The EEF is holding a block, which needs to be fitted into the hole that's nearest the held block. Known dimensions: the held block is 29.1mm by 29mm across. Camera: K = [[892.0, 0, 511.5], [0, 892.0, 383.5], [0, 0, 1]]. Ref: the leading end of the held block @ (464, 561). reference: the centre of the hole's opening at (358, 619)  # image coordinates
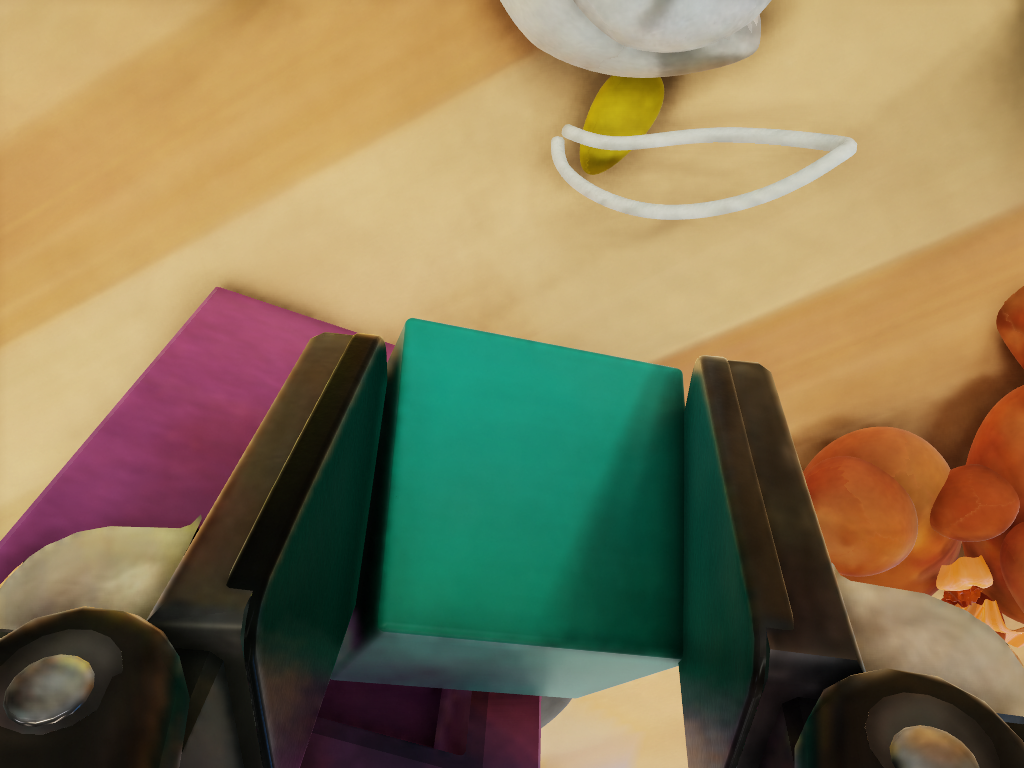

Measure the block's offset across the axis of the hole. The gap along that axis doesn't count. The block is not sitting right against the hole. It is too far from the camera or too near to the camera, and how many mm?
Too far from the camera, by 2 mm.

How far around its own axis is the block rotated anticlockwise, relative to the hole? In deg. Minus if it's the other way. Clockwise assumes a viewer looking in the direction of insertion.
12.1

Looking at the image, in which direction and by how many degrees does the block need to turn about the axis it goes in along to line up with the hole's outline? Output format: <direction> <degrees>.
clockwise 12.1

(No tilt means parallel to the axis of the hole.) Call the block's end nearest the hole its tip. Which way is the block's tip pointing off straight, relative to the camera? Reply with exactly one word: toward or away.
away

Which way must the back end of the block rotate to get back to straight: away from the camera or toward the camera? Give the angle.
Away from the camera, 31.1°

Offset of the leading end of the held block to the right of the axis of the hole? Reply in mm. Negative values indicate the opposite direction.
9

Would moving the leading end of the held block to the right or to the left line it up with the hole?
Left

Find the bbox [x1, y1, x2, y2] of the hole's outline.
[192, 507, 484, 756]

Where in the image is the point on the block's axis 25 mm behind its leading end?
(535, 495)

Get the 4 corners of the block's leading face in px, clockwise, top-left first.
(355, 430), (577, 464), (578, 699), (325, 680)

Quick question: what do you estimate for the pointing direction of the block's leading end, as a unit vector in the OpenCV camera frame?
[-0.32, 0.42, 0.85]

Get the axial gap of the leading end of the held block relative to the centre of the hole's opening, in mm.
12 mm

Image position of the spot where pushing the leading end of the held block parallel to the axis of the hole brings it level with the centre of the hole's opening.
(433, 632)

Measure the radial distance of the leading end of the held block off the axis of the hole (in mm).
10 mm
